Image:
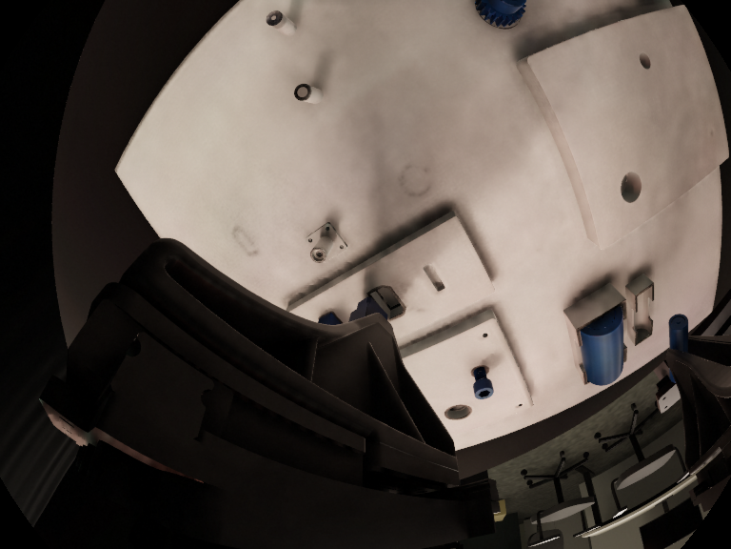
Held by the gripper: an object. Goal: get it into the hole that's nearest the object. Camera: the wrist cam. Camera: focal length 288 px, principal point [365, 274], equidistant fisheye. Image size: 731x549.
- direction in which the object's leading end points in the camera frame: [0.11, -0.48, 0.87]
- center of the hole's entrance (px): [388, 302]
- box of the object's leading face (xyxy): [358, 295, 389, 323]
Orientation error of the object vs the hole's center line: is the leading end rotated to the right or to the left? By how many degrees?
0°
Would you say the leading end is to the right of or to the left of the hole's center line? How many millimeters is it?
7.2 mm left
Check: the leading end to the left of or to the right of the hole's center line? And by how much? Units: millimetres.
7.2 mm left
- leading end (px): [374, 309]
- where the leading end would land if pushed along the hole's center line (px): [374, 305]
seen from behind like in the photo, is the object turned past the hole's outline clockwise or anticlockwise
anticlockwise
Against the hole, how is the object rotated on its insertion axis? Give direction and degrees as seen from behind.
Anticlockwise 5°
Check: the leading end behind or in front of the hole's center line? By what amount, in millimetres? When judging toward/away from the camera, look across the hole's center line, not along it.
3.0 mm behind
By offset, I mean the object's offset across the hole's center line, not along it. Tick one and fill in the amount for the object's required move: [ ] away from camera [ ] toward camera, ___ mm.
Toward camera, 3.0 mm
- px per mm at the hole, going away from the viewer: 1.5
